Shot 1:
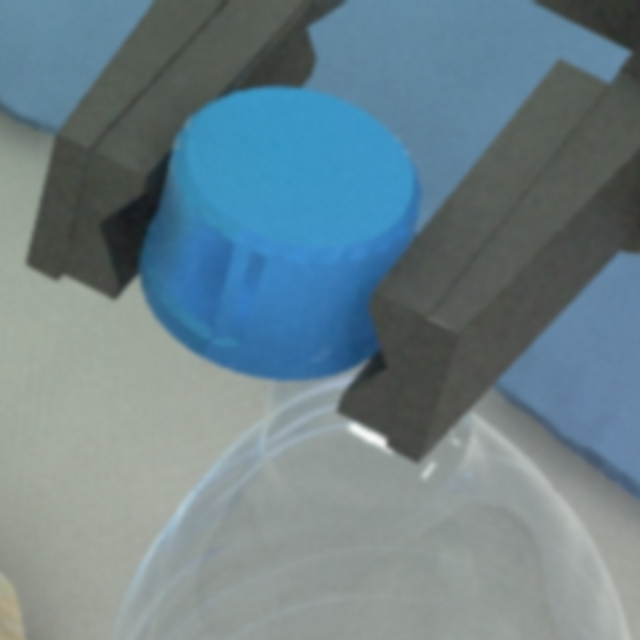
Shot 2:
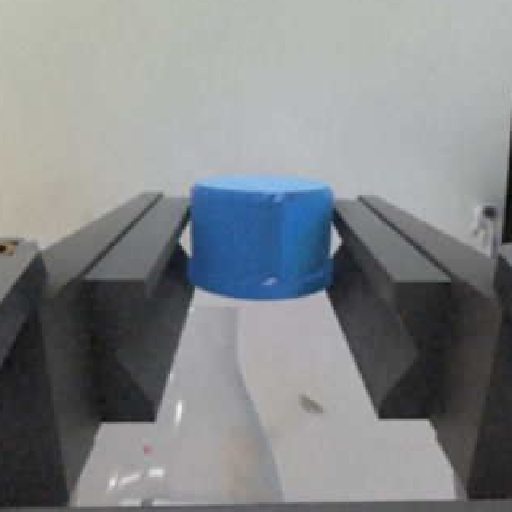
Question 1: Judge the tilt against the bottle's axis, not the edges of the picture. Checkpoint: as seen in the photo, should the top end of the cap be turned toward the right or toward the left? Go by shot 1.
left
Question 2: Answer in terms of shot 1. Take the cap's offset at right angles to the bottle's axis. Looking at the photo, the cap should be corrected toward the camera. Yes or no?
Yes
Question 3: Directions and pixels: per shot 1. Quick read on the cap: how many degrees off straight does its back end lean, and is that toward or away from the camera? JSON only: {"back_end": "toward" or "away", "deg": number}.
{"back_end": "away", "deg": 15}
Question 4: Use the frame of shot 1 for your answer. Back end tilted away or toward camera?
away
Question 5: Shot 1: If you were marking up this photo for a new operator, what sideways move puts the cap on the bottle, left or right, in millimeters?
Right, 12 mm
